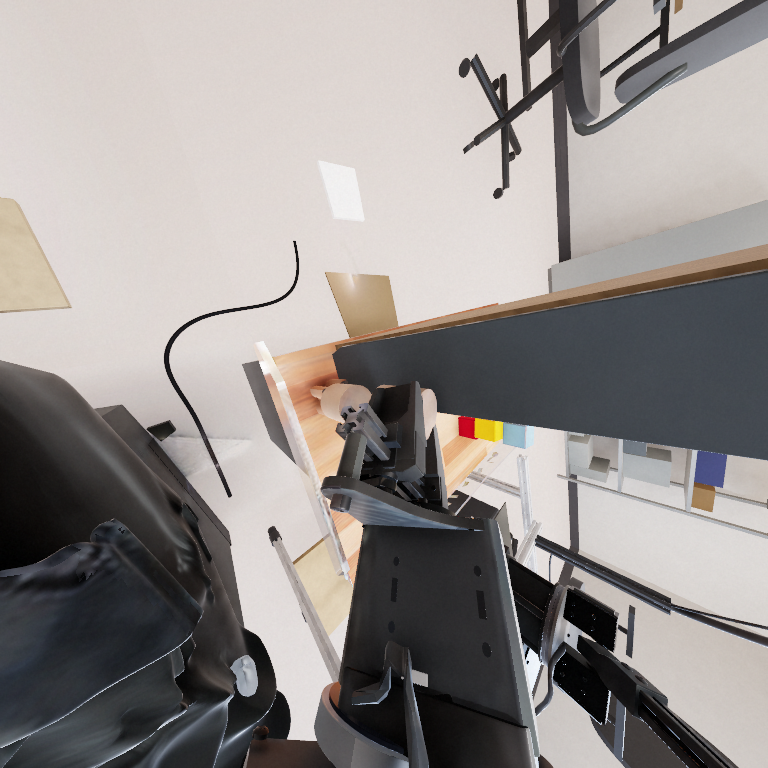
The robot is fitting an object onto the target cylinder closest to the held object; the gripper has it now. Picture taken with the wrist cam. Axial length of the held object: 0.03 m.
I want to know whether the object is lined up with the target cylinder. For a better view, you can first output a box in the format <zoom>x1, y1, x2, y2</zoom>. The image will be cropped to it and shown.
<zoom>300, 340, 430, 470</zoom>
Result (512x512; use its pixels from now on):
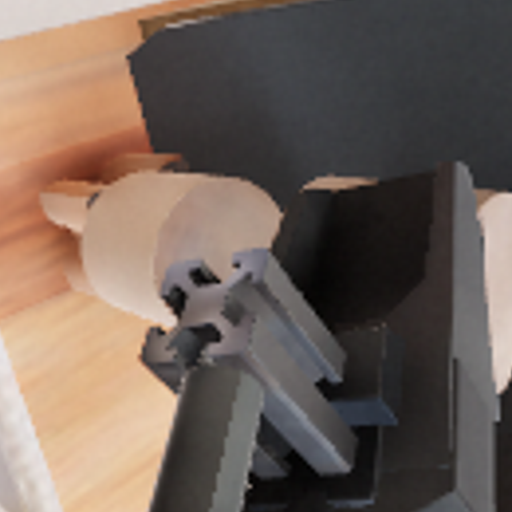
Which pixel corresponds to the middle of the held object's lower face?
[323, 267]
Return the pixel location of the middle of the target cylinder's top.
[225, 258]
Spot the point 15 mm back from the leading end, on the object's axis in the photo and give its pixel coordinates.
[405, 280]
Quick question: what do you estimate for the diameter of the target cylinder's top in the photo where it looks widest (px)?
164
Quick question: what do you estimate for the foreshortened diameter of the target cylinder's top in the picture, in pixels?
135
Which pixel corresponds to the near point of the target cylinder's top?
[154, 244]
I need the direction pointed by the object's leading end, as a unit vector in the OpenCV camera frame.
[-0.81, -0.07, 0.58]
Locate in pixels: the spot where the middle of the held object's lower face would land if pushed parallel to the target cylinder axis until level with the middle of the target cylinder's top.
[228, 248]
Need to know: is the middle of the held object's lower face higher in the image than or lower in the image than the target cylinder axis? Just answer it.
Higher
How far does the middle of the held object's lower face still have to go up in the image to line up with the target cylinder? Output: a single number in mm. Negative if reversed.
-1.8
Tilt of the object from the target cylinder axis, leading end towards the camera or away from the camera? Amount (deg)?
15 deg towards
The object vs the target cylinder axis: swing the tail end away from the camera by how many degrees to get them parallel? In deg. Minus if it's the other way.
-15
